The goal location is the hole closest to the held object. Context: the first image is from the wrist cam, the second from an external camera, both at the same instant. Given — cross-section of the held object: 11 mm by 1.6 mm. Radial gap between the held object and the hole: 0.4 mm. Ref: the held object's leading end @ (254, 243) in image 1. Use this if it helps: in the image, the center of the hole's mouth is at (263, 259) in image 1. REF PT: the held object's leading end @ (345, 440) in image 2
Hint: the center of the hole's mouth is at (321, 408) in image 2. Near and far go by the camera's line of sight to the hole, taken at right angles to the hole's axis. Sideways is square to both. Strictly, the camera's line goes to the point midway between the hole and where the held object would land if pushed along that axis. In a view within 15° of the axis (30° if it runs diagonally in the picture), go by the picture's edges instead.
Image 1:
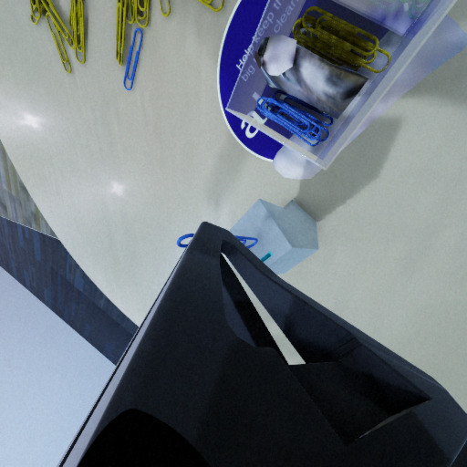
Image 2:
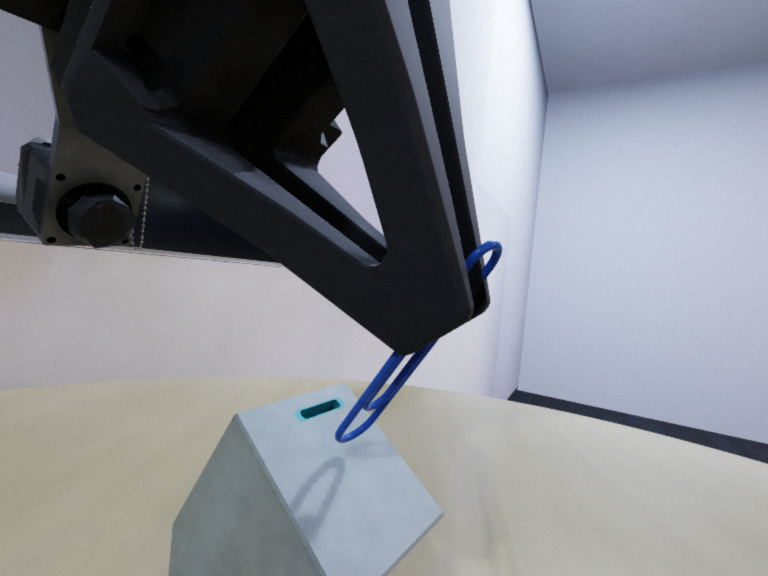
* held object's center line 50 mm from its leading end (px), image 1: (179, 239)
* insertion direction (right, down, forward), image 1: [0.68, 0.09, 0.72]
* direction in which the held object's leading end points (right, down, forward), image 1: [0.68, 0.08, 0.73]
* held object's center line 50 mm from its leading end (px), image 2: (494, 242)
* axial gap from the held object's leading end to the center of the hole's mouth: 2.6 mm
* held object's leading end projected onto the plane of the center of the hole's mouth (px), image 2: (339, 447)
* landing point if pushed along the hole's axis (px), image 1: (257, 244)

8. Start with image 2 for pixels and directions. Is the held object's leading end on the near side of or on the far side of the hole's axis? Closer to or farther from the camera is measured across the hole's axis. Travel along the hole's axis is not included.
near side

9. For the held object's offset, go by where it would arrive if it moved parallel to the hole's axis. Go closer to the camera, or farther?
Farther.

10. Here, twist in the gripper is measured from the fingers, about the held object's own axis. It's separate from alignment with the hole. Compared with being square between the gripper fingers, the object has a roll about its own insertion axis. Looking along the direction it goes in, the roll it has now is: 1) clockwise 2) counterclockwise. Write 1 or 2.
1

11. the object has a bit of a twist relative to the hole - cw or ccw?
cw
